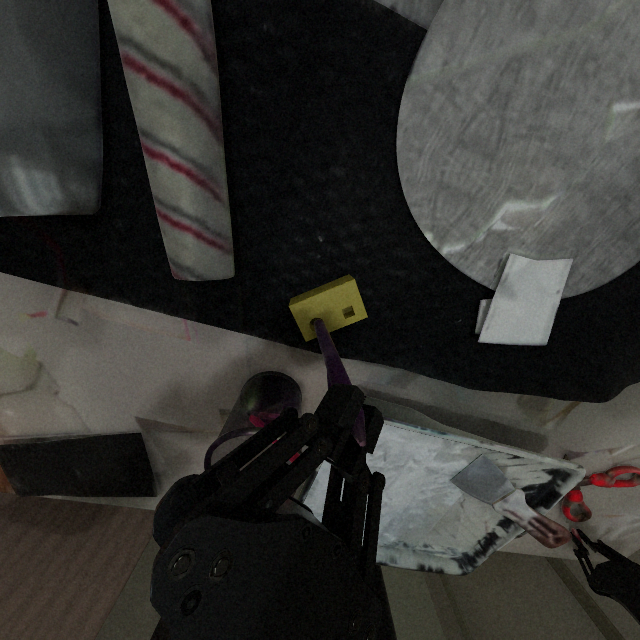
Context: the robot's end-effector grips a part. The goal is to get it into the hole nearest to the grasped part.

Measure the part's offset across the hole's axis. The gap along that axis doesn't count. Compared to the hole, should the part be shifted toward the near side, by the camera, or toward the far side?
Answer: Toward the far side, 2.1 mm.

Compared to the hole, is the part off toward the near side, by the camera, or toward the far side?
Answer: Toward the near side, 2.1 mm.

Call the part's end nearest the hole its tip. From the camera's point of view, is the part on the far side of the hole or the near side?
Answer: The near side

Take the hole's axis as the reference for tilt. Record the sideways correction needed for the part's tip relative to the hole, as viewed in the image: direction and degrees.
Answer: Right, 4.0°

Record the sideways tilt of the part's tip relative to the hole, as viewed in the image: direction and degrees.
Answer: Left, 4.0°

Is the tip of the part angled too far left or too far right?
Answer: Too far left

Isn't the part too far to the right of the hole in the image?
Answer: Yes

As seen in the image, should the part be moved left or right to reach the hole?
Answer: Left
